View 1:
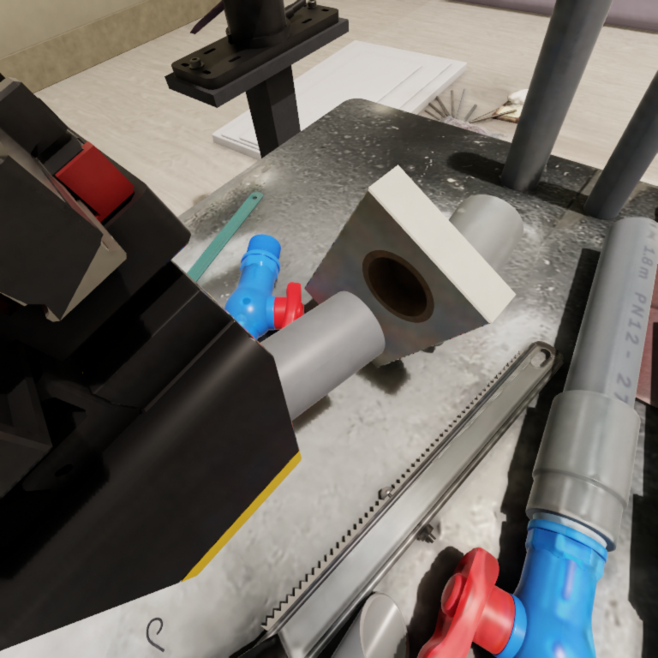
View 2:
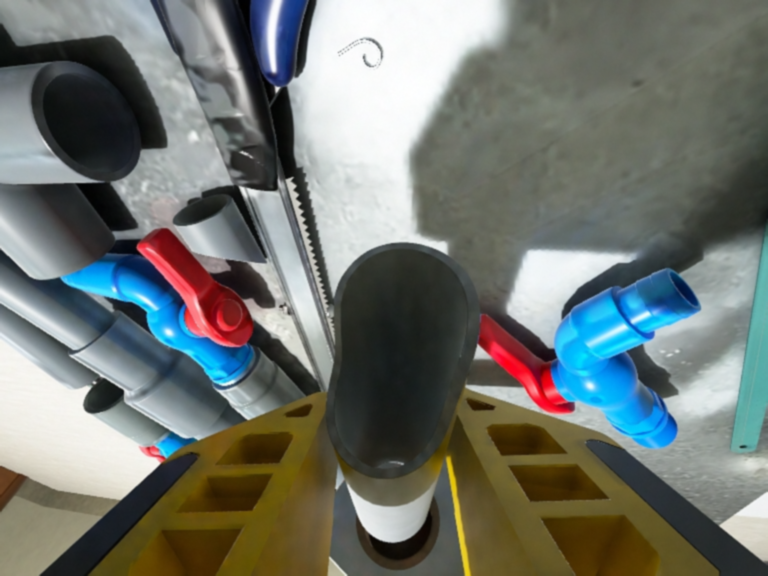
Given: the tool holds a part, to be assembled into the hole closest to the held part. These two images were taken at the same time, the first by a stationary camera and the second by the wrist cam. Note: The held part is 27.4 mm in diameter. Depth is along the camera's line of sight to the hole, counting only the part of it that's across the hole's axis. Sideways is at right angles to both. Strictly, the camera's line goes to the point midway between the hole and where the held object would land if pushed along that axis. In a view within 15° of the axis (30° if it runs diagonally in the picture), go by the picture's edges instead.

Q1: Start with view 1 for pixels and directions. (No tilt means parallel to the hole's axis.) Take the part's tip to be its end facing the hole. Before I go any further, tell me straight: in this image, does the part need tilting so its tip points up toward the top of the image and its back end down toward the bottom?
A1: Yes
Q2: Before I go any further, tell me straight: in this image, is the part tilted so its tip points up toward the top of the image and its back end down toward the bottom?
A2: No
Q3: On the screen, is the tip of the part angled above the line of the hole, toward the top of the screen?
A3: No
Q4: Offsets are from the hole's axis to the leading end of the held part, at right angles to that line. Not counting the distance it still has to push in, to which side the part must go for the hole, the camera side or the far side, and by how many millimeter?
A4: To the camera side, 1.0 mm.
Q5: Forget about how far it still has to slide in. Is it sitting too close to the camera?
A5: No
